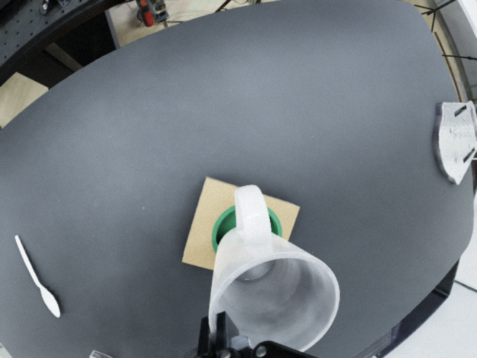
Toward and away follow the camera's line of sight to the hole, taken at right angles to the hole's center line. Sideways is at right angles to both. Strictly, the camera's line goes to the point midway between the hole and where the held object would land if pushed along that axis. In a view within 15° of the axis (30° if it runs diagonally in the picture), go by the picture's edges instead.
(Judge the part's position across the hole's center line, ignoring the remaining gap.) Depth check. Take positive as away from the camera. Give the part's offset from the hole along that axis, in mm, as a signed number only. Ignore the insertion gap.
+15.1

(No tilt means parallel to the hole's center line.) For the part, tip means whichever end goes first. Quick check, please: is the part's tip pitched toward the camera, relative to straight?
No

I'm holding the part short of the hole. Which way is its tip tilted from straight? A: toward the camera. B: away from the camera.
B

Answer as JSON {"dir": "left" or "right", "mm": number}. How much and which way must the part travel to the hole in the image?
{"dir": "right", "mm": 9.5}

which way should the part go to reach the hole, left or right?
right

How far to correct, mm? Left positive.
-9.5 mm
